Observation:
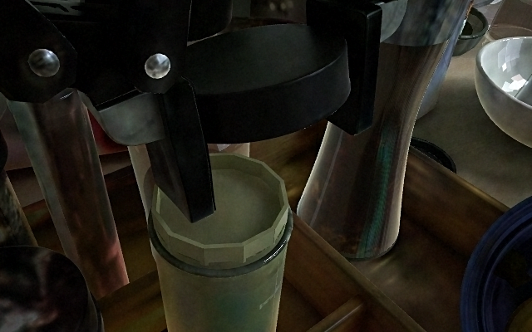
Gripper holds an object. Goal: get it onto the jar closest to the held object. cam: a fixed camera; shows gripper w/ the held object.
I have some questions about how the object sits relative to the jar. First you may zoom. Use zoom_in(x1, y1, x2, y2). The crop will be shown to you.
zoom_in(90, 22, 400, 332)
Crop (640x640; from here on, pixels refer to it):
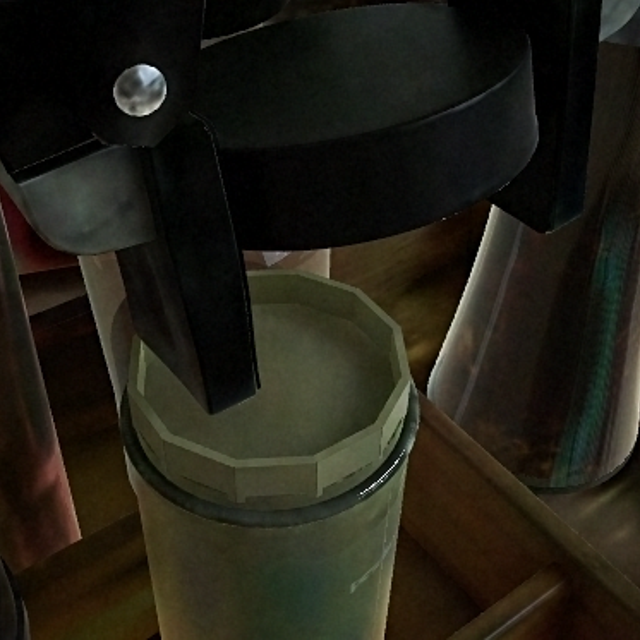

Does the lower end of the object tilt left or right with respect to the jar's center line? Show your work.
Lower end at (343, 153)
10 mm back along its center line: (329, 80)
If it were straight, that would be at (346, 84)
The difference has a component of 16.9 px left
At about 8.1 px/mm, that's 16.9 / 8.1 = 2.1 mm
Its upper end leans asin(2.1 / 10) = 12° that way, so its lower end points right
Answer: Right

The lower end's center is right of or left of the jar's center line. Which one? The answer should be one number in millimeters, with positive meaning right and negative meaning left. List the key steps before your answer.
Lower end at (343, 153), jar at (270, 357)
Gap along the axis ≈ 37.9 mm
Pushed straight on, it lands at (334, 361)
Its miss has a component of 63.3 px right
Scale that way ≈ 6.42 px/mm
Offset = 63.3 / 6.42 = 9.9 mm
Answer: 9.9

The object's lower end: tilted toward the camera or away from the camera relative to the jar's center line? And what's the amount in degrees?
Toward, 9 deg
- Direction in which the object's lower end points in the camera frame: [0.16, 0.84, 0.52]
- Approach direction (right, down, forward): [-0.05, 0.75, 0.65]
